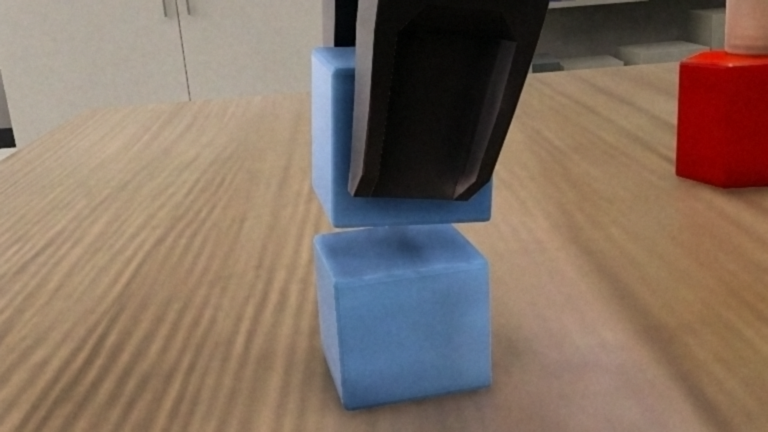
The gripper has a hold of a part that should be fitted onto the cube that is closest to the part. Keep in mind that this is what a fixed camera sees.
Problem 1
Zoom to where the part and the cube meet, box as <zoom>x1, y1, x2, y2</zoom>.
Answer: <zoom>230, 40, 580, 390</zoom>
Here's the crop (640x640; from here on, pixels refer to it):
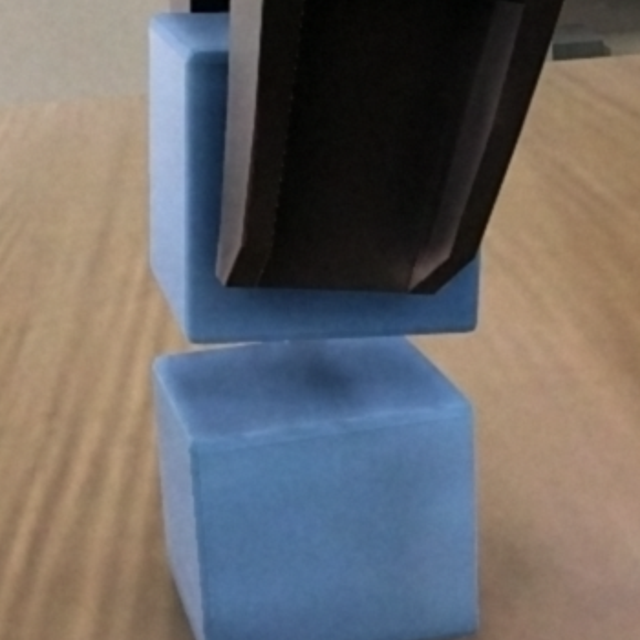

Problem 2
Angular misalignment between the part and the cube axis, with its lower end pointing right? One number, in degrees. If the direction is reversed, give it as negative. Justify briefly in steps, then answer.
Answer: Lower end at (303, 297)
10 mm back along its center line: (305, 203)
If it were straight, that would be at (296, 203)
The difference has a component of 9.2 px right
At about 9.86 px/mm, that's 9.2 / 9.86 = 0.9 mm
Its top leans asin(0.9 / 10) = 5° that way, so its lower end points left
So: -5

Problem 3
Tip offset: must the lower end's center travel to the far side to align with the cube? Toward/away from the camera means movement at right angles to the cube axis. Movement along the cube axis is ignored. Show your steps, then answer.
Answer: Lower end at (303, 297), cube at (302, 374)
Gap along the axis ≈ 9.0 mm
Pushed straight on, it lands at (309, 380)
Its miss has a component of 6.2 px to the near side
Scale that way ≈ 3.08 px/mm
Offset = 6.2 / 3.08 = 2.0 mm
So: yes

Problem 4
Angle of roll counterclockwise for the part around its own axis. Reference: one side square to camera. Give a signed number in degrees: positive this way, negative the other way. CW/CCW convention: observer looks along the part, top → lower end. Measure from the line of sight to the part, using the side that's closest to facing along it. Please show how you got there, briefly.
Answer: Across its lower end, its midline runs from (166, 303) to (435, 292)
Square to the camera, that would run from (165, 295) to (441, 300)
So it's rolled about 13° counterclockwise
So: 13

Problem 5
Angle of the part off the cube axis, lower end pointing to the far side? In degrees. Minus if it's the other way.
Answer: 0

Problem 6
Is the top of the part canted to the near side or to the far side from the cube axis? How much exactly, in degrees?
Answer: 0 deg

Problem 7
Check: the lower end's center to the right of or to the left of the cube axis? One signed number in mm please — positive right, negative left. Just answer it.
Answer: 0.7

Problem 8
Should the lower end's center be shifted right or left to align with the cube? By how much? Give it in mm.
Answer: left, 0.7 mm

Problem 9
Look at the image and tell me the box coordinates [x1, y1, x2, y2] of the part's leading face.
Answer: [147, 258, 481, 346]

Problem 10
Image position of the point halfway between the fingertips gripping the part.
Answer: (301, 250)

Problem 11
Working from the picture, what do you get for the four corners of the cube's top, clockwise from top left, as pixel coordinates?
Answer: (149, 352), (397, 319), (477, 399), (186, 441)

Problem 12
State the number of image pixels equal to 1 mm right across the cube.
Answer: 9.4

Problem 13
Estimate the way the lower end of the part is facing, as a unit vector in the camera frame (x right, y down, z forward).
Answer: [-0.02, 0.96, 0.28]

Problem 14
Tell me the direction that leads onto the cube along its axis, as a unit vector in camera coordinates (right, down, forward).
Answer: [0.08, 0.95, 0.29]

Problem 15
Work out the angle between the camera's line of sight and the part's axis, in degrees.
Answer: 74 deg
